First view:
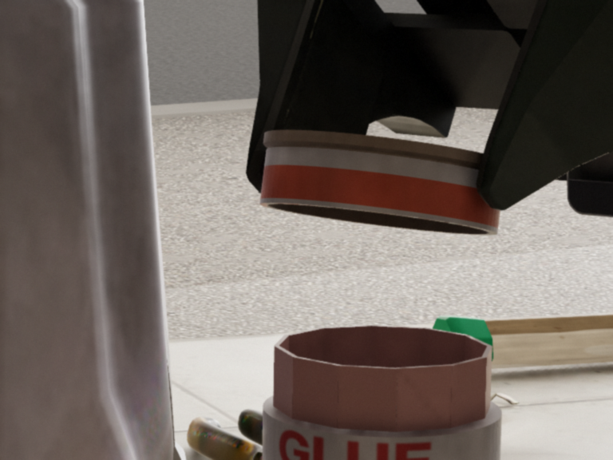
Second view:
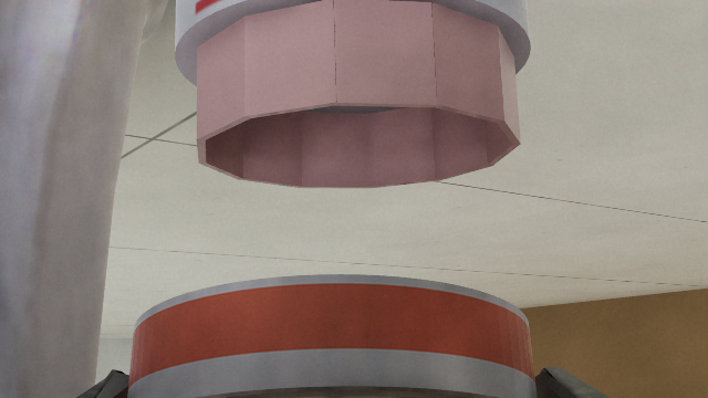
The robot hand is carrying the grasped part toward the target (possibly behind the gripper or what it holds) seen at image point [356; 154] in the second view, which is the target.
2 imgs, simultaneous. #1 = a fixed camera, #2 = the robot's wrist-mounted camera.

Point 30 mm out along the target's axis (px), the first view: [386, 239]

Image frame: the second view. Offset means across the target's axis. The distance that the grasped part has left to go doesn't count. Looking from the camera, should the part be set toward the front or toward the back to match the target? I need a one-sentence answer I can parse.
It should be set toward the back.

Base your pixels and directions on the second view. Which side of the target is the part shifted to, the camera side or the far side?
The camera side, 4.6 mm.
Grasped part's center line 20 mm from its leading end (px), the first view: [387, 148]
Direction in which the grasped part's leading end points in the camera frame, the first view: [-0.13, 0.99, -0.05]
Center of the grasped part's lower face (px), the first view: [378, 219]
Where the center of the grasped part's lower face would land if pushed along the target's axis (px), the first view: [375, 340]
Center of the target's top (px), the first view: [383, 345]

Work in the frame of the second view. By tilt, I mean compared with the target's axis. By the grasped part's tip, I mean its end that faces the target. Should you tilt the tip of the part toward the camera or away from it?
toward

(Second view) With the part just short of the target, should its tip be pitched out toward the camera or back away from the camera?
Out toward the camera
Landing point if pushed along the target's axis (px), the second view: [328, 148]
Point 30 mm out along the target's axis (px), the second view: [362, 312]
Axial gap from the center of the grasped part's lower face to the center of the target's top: 34.8 mm
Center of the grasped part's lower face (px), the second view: [333, 339]

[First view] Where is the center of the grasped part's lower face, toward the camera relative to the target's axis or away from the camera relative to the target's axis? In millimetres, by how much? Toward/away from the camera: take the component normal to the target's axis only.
Away, 6.6 mm

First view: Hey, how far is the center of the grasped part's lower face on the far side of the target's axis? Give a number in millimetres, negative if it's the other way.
6.6
